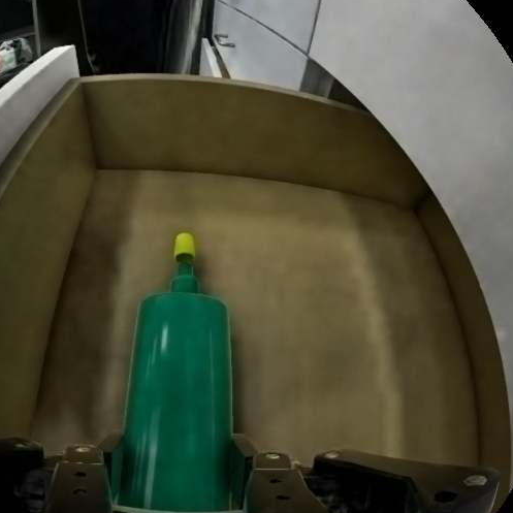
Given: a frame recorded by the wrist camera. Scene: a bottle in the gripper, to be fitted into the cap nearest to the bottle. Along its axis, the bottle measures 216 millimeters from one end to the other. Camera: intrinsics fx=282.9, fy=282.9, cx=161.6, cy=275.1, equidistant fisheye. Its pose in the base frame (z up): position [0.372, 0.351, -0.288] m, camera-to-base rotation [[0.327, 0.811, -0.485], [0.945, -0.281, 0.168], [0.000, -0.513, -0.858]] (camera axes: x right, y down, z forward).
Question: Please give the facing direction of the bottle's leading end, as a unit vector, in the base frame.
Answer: [-0.92, 0.39, -0.11]
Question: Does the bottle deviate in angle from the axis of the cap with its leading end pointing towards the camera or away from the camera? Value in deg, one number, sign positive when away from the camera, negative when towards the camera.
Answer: 6.9
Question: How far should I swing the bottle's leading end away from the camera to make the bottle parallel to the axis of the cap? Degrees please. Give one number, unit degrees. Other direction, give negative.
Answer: -6.9
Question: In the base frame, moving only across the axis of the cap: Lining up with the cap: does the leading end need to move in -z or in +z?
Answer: +z
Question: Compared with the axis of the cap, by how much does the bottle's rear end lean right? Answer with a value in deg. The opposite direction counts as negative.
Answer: -0.6
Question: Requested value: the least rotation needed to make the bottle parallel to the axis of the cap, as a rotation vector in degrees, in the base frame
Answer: [3, 6, 1]
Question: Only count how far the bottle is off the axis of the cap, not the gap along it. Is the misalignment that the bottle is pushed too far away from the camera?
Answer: Yes
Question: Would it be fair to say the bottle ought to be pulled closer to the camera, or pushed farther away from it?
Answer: pulled
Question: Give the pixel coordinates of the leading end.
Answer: (185, 266)
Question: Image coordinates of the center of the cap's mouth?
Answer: (184, 258)
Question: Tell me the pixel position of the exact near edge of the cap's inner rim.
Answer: (184, 253)
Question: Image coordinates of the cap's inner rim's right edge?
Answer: (193, 258)
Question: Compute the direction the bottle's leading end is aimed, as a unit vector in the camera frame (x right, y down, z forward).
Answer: [0.06, -0.80, 0.60]
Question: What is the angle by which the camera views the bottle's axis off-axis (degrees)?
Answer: 51.1
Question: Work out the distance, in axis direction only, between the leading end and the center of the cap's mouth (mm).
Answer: 2
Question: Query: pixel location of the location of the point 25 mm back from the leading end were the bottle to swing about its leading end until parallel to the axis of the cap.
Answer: (184, 306)
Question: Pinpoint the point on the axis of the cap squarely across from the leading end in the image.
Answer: (184, 261)
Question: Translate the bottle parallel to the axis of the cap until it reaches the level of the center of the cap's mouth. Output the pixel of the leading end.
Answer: (185, 263)
